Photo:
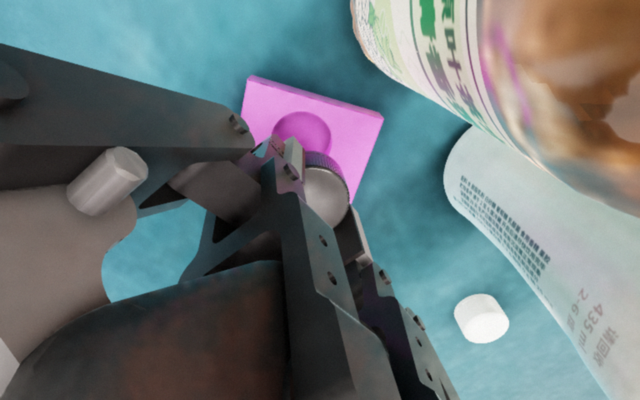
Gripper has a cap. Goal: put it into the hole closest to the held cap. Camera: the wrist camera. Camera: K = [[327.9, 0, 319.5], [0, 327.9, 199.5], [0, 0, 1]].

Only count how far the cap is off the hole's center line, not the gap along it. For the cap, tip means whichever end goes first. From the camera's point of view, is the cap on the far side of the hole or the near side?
The far side

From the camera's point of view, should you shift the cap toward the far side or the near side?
The near side

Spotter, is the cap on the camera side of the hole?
No

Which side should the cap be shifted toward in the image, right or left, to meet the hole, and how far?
Left, 3.6 mm

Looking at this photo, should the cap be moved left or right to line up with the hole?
It should be moved left.

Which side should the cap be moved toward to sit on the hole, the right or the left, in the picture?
left
